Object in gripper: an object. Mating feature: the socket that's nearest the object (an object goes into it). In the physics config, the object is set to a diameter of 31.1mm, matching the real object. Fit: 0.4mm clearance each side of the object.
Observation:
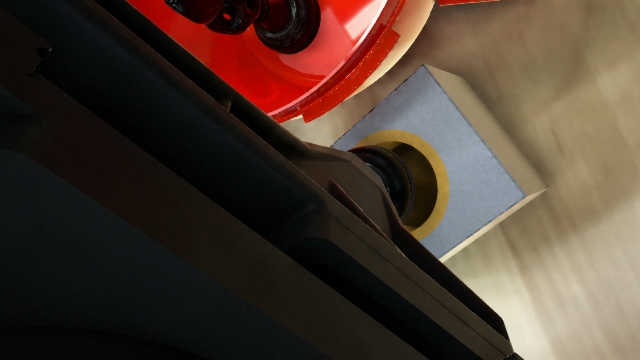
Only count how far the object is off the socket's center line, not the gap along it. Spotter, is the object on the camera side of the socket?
No
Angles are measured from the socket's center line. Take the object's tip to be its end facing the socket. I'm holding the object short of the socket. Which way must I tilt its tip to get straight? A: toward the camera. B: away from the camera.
A
